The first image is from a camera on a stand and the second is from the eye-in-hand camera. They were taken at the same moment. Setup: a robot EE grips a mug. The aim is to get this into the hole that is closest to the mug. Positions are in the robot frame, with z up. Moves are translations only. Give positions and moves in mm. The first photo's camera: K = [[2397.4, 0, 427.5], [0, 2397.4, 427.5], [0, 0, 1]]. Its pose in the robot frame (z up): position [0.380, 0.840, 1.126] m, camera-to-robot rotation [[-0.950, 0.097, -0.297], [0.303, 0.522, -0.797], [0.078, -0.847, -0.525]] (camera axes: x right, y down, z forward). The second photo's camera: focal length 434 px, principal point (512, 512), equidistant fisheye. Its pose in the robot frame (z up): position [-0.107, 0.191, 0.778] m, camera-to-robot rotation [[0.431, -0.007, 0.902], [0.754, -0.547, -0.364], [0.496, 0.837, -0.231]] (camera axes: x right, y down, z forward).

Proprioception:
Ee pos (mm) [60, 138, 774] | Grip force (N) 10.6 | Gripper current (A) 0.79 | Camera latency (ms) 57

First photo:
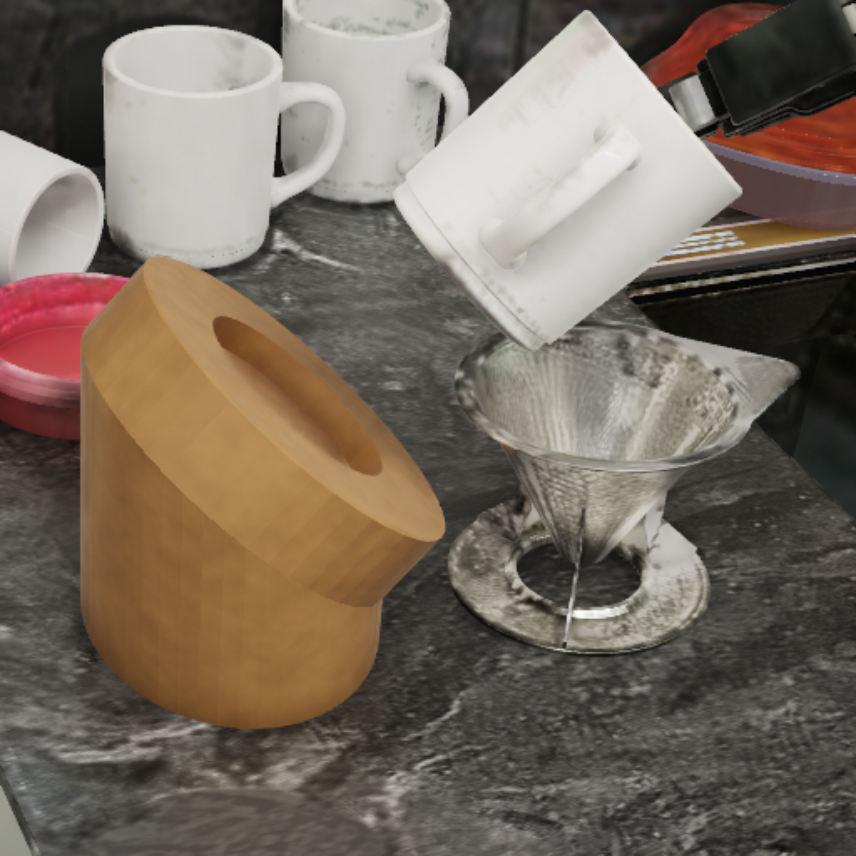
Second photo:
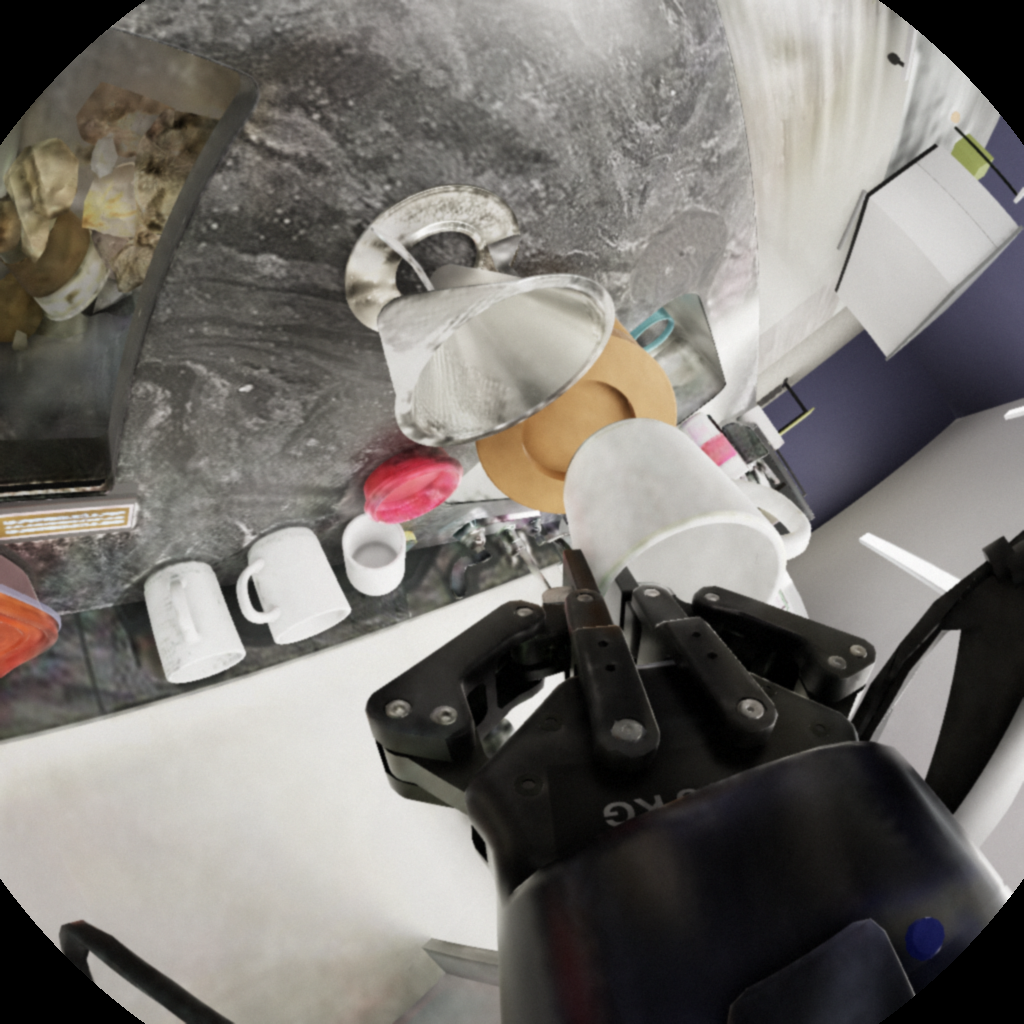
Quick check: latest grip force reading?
10.6 N

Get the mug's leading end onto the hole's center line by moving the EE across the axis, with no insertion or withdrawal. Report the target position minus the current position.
[3, -16, 3]
